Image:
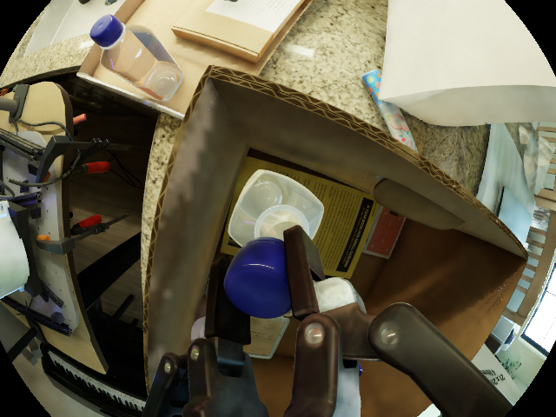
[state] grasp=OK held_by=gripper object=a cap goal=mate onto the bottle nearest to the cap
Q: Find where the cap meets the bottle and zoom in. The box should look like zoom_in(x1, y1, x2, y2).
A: zoom_in(210, 210, 340, 340)
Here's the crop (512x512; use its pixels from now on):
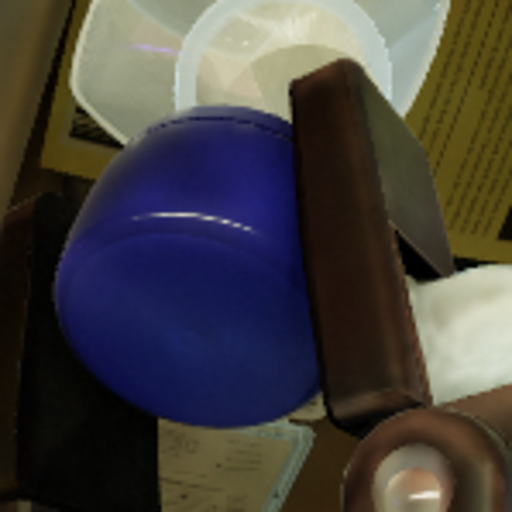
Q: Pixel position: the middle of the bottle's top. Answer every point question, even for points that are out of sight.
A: [303, 130]
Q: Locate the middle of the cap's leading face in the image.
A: [233, 214]
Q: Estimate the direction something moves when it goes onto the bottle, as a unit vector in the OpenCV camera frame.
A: [-0.12, -0.19, 0.98]
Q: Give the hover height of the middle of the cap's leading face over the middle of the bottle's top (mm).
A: 12.0
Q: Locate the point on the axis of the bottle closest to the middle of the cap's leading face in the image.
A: [319, 165]
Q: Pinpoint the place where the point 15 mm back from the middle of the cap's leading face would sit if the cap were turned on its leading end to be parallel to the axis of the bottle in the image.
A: [244, 278]
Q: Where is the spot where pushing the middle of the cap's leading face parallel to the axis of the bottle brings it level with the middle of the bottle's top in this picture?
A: [226, 174]
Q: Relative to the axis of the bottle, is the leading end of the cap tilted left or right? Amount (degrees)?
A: 17° right
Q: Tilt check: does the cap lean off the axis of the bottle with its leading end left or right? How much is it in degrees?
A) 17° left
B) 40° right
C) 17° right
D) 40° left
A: C
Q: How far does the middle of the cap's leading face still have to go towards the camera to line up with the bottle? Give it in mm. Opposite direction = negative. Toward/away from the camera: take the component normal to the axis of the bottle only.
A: +2.9
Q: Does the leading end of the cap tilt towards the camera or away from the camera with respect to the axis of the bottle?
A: Towards
